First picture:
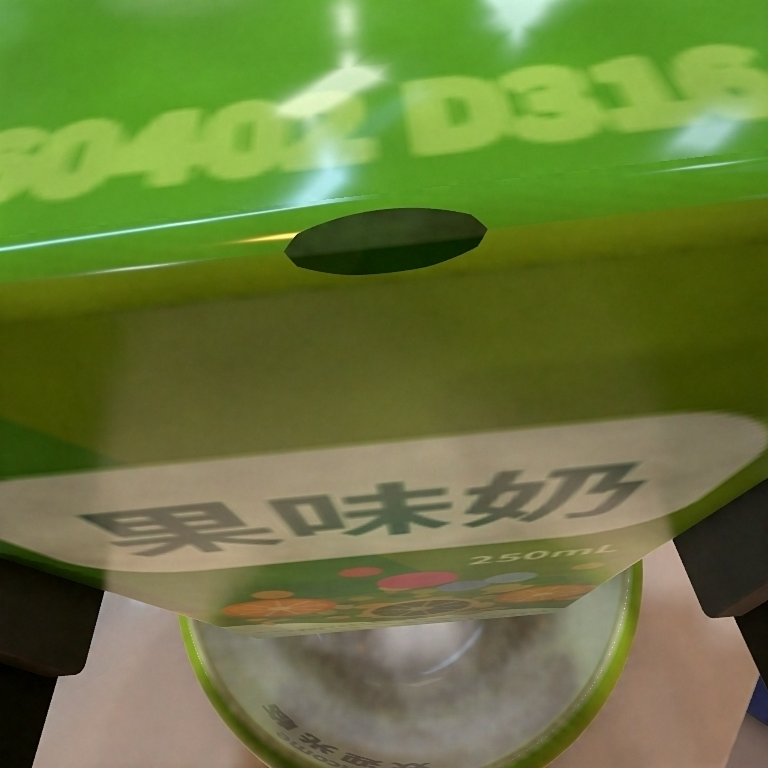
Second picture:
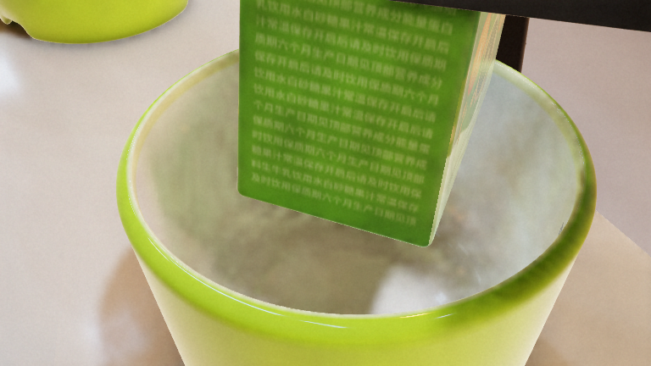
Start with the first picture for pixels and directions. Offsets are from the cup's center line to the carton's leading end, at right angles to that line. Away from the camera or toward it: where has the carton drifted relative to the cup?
Toward it

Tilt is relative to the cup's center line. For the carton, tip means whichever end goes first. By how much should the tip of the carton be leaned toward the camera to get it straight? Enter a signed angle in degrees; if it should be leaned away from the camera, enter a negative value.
5°
